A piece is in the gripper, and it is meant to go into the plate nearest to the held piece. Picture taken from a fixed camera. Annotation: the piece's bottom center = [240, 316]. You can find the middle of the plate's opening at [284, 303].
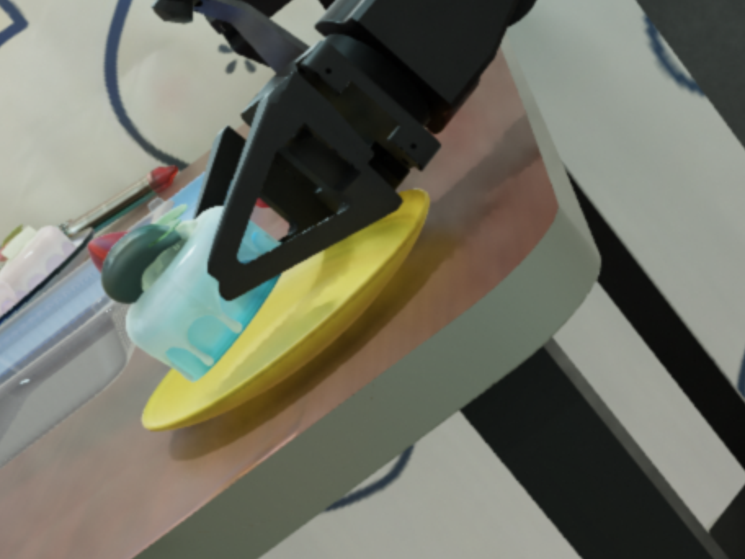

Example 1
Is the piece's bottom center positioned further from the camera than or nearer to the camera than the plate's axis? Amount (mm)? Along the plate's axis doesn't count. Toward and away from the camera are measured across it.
Can't tell exactly from this view: probably between 12.0 mm nearer and 3.0 mm further. I'd look again from closer, or from another side.
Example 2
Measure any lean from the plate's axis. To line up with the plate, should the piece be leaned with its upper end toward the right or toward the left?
Its upper end should be leaned toward the right.
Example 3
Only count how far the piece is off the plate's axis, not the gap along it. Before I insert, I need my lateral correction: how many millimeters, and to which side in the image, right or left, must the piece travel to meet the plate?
17.0 mm, right
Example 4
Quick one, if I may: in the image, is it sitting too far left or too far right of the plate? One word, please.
left
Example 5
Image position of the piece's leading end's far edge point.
[233, 306]
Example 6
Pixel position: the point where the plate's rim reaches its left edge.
[146, 419]
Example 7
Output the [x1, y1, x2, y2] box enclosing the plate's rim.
[146, 191, 421, 423]
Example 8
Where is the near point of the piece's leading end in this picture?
[247, 327]
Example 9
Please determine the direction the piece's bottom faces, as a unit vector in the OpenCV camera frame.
[0.77, 0.60, 0.24]
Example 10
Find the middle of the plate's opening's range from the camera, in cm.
69.9 cm
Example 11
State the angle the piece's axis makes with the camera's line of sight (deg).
82
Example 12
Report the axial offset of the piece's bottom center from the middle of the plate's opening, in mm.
8.2
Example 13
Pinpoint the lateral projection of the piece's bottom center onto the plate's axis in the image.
[272, 288]
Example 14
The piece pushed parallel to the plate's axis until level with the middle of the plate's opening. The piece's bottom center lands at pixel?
[253, 331]
